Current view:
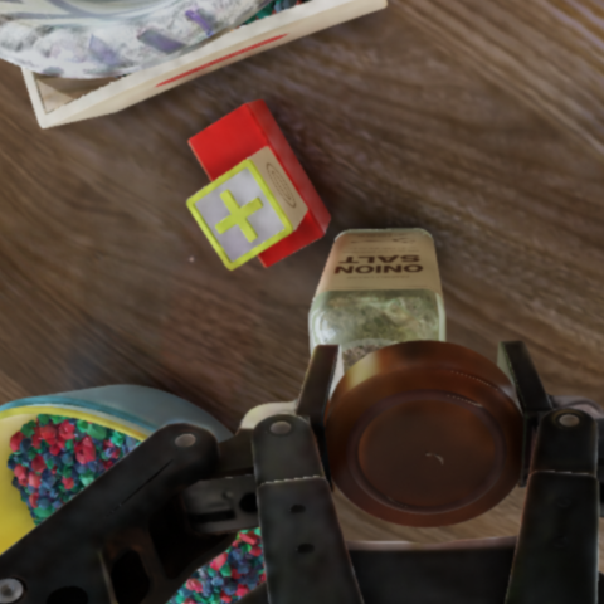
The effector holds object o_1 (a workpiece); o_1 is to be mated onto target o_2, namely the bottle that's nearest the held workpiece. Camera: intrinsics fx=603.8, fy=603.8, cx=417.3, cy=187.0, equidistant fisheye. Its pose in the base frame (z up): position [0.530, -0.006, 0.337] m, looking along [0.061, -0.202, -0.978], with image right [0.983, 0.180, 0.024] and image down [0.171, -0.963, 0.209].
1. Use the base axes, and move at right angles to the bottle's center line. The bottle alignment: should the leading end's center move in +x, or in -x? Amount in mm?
-x, 10.5 mm
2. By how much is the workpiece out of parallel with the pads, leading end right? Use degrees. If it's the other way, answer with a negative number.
0
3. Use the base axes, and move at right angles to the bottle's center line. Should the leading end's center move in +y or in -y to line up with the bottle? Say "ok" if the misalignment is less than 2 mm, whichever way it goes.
-y
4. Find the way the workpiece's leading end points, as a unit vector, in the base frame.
[0.01, -0.01, -1.00]
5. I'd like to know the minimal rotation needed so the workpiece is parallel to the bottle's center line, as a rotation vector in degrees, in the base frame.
[1, 1, 0]
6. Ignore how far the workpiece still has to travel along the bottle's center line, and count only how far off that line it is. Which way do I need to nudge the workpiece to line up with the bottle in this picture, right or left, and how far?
Left, 12.6 mm
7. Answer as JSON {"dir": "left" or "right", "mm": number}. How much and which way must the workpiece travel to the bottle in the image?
{"dir": "left", "mm": 12.6}
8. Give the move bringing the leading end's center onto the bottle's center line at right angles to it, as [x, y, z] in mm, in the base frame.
[-10.5, -14.1, 0.0]
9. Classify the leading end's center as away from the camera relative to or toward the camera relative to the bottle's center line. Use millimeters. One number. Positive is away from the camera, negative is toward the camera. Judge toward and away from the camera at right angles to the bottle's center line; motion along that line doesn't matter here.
-12.3
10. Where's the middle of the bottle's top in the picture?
(375, 397)
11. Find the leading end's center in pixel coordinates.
(425, 425)
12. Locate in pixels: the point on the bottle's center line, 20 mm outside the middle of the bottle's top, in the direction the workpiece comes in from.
(373, 437)
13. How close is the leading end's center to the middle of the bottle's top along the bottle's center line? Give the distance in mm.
31.7 mm
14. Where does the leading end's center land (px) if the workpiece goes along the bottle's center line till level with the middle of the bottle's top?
(421, 361)
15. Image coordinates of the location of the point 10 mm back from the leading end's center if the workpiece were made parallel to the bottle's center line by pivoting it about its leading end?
(426, 451)
